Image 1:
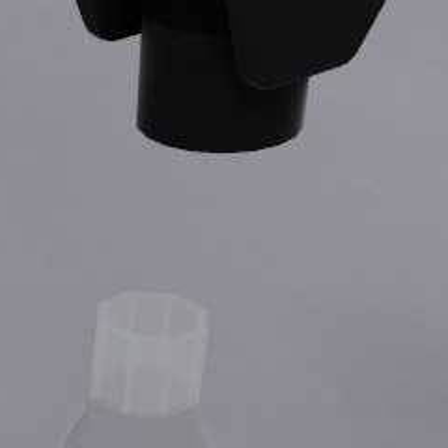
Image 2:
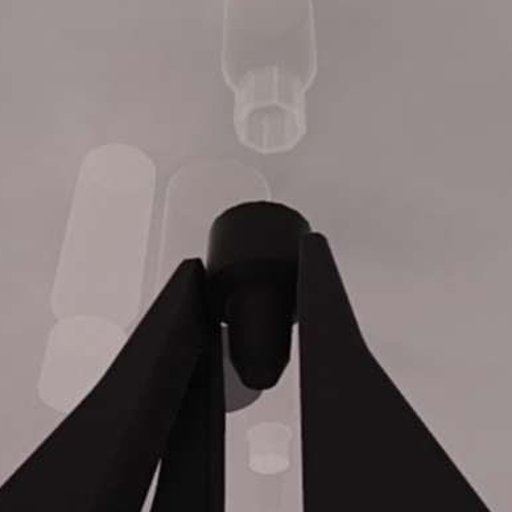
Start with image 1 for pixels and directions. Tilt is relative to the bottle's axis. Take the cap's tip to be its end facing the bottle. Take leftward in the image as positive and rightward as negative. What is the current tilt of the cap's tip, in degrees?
-2°
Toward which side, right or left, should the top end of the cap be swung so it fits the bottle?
right
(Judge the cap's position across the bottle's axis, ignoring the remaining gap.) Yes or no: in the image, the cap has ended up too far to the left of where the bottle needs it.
No
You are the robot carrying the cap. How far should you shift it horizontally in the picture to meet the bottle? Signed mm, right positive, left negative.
-4.8 mm
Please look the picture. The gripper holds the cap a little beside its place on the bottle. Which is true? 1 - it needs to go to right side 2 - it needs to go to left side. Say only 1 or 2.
2
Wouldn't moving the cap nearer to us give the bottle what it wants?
Yes
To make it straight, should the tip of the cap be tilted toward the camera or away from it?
The tip should be tilted 3° toward the camera.
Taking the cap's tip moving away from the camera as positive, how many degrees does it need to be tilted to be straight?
-3°
